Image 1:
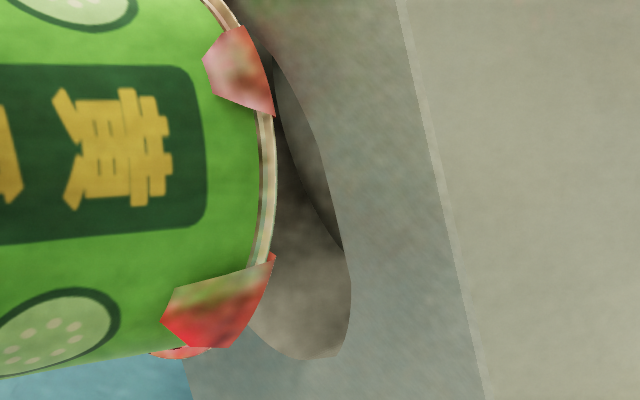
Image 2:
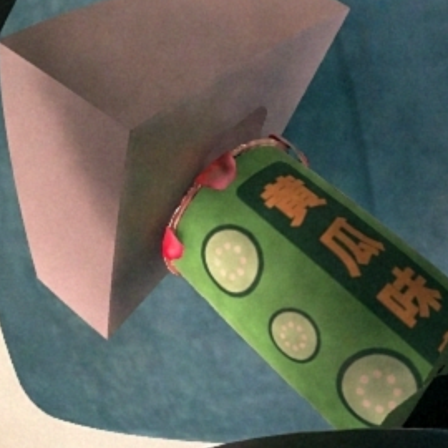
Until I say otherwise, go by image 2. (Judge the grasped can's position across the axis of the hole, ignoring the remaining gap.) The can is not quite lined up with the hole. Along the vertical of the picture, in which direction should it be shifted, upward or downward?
Upward
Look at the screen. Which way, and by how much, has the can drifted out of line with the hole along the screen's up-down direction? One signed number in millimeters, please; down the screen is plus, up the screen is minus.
+7 mm
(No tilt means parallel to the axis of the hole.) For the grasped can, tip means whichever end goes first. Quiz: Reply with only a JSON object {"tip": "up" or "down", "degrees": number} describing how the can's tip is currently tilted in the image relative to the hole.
{"tip": "up", "degrees": 4}
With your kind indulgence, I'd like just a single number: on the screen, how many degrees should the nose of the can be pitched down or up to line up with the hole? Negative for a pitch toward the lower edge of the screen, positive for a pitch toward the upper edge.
-4°
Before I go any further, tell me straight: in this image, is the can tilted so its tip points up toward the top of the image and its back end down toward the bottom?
Yes
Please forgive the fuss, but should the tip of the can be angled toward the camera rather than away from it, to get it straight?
Yes
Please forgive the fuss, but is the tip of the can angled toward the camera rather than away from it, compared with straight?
No
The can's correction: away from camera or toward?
Away from the camera.
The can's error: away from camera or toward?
Toward the camera.
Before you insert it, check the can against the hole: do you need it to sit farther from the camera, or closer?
Farther
